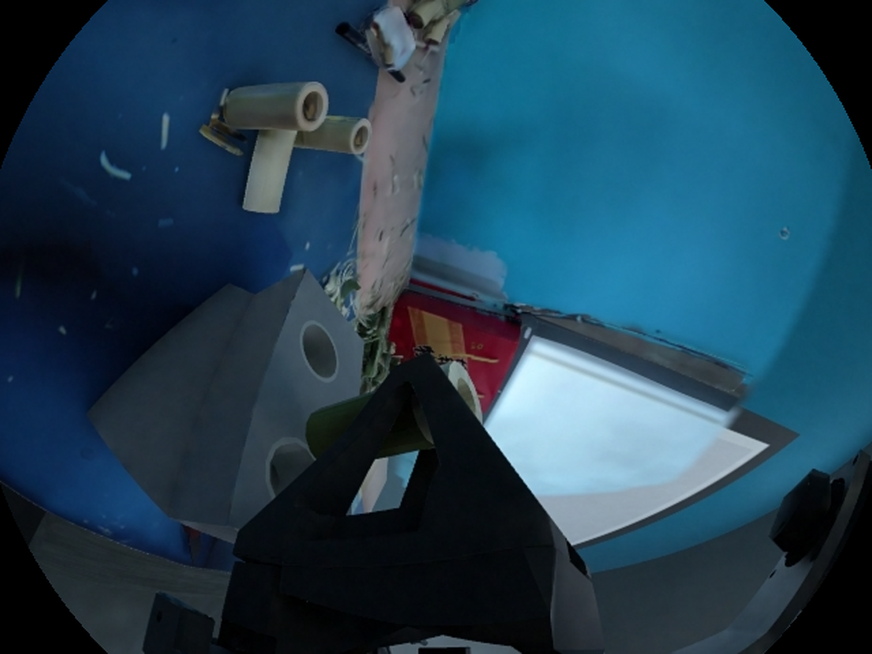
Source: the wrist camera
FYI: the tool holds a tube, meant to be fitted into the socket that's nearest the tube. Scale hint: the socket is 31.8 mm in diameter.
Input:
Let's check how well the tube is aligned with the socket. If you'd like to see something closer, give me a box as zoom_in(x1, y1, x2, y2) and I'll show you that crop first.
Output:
zoom_in(200, 260, 550, 610)
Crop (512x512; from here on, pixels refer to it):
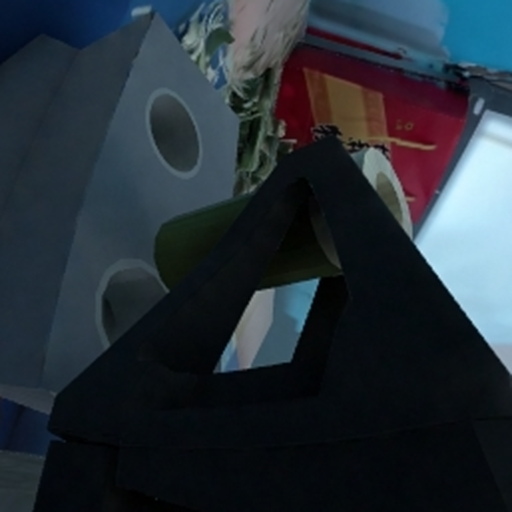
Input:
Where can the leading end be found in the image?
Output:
(186, 259)
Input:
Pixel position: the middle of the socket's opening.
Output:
(141, 318)
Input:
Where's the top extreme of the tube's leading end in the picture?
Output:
(177, 216)
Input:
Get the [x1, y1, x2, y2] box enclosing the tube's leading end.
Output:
[153, 217, 216, 302]
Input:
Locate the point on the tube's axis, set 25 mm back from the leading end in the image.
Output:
(253, 242)
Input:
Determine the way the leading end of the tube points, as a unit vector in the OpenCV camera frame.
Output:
[-0.87, 0.36, 0.32]
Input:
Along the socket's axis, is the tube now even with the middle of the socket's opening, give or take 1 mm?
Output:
no
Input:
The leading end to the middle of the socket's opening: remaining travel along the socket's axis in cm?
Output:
1.50 cm
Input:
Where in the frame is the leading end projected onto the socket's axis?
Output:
(180, 313)
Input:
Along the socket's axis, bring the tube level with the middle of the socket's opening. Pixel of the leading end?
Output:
(149, 267)
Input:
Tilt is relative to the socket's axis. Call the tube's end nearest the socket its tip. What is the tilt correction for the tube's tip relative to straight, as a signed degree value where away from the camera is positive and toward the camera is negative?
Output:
-8°
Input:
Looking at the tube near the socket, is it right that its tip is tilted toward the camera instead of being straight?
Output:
No
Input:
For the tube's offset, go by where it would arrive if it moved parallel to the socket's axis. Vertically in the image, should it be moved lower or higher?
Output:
Lower
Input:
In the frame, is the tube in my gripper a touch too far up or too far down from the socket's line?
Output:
up
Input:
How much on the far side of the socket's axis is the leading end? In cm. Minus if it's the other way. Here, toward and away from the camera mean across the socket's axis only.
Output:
0.88
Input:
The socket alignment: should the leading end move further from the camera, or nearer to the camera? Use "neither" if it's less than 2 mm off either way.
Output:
nearer
